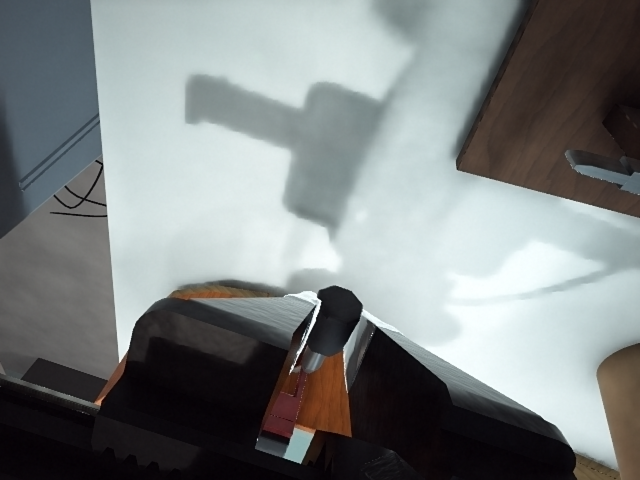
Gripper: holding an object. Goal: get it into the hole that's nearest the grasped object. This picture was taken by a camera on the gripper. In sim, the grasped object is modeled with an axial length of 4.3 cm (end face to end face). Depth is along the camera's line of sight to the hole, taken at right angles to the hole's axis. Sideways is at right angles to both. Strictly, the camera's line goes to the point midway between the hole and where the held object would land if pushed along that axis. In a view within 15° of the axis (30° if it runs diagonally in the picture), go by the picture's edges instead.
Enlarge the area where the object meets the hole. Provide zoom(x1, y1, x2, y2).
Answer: zoom(250, 330, 380, 460)
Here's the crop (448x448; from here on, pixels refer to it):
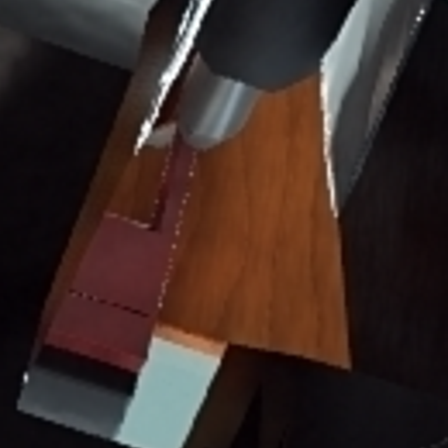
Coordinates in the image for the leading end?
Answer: (200, 130)
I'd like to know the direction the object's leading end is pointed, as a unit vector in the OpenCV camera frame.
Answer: [-0.29, 0.73, 0.62]
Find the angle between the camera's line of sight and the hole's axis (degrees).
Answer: 31
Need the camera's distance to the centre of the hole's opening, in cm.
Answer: 18.7 cm
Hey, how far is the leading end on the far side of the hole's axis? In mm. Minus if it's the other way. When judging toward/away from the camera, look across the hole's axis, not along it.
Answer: -2.5
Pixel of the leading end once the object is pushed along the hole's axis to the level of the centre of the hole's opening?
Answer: (182, 166)
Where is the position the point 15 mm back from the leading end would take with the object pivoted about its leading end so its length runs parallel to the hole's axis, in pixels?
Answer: (231, 65)
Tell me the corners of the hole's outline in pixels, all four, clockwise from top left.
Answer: (125, 33), (198, 56), (155, 226), (74, 201)
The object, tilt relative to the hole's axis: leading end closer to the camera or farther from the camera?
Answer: Closer
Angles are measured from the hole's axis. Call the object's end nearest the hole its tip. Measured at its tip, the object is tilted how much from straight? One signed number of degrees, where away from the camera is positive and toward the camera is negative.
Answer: -4°
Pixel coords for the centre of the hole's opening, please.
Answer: (139, 125)
